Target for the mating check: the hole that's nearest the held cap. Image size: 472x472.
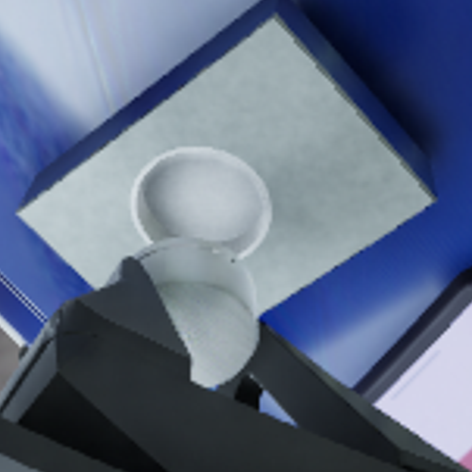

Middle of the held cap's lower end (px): (185, 295)
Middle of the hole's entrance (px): (200, 209)
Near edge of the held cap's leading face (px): (198, 237)
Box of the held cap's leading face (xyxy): [116, 237, 255, 349]
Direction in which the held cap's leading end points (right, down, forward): [-0.03, -0.32, 0.95]
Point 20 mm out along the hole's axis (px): (190, 255)
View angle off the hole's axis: 31.9°
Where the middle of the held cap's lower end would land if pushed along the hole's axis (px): (199, 233)
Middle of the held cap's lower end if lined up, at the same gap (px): (186, 270)
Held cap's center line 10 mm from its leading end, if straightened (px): (180, 322)

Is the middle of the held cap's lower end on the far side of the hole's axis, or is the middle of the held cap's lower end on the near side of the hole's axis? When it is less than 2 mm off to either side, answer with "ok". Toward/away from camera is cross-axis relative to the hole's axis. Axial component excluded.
Far side
